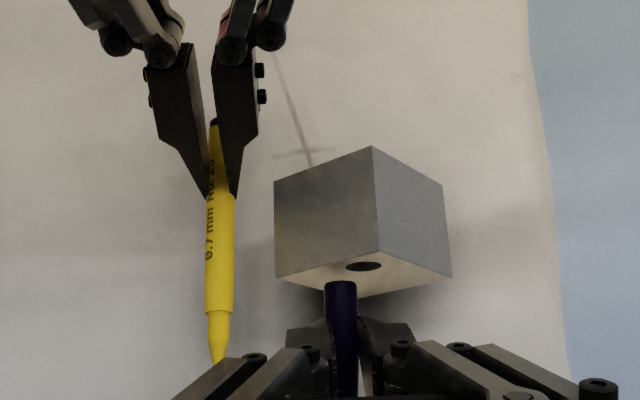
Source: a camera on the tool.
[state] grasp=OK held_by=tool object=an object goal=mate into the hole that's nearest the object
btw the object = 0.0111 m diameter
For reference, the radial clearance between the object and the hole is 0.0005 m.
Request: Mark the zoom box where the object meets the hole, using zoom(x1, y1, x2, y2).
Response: zoom(230, 200, 430, 400)
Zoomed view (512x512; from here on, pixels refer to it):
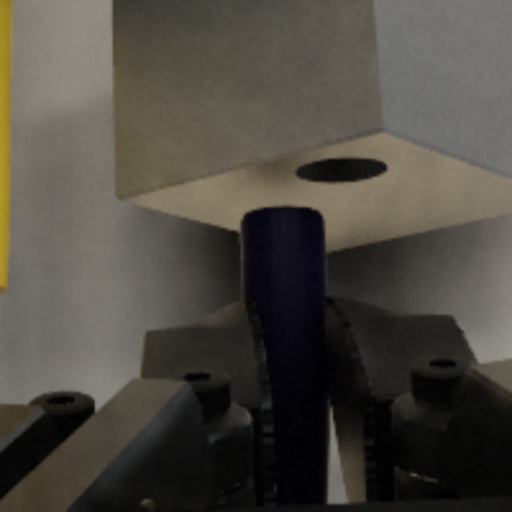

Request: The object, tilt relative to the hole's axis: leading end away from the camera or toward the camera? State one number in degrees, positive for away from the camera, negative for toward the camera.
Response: -1

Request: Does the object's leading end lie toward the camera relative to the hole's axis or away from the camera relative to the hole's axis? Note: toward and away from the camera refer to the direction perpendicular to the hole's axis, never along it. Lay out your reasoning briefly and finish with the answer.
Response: Leading end at (281, 215), hole at (341, 170)
Gap along the axis ≈ 4.9 mm
Pushed straight in, it lands at (279, 179)
Its miss has a component of 5.1 px away from the camera
Scale that way ≈ 2.04 px/mm
Offset = 5.1 / 2.04 = 2.5 mm
Answer: away

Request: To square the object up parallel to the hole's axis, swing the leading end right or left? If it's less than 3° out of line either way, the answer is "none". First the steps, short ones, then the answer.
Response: Leading end at (281, 215)
30 mm back along its center line: (291, 449)
If it were straight, that would be at (294, 449)
The difference has a component of 2.6 px left
At about 7.99 px/mm, that's 2.6 / 7.99 = 0.3 mm
Its rear end leans asin(0.3 / 30) = 1° that way, so its leading end points right
Answer: none

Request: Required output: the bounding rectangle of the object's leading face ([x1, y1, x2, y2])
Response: [239, 205, 323, 224]

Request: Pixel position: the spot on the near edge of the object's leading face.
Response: (280, 205)

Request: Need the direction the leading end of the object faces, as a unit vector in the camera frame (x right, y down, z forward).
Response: [-0.03, -0.94, 0.35]

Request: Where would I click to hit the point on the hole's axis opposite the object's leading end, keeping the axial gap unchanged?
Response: (343, 206)
